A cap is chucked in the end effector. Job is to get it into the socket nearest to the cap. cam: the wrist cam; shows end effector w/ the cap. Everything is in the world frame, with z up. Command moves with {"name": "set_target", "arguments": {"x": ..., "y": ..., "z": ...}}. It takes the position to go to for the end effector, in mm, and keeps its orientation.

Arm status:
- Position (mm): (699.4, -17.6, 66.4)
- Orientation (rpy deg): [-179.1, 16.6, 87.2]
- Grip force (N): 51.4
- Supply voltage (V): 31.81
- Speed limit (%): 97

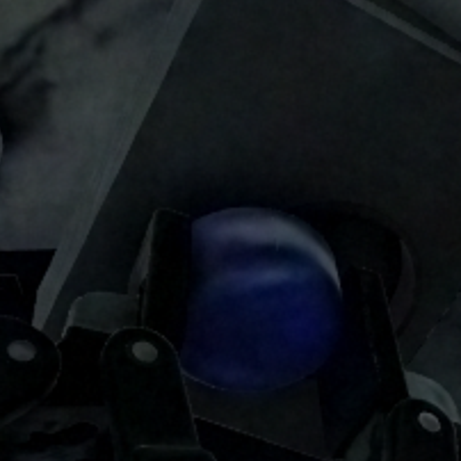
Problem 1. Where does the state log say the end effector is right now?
(699.4, -17.6, 66.4)
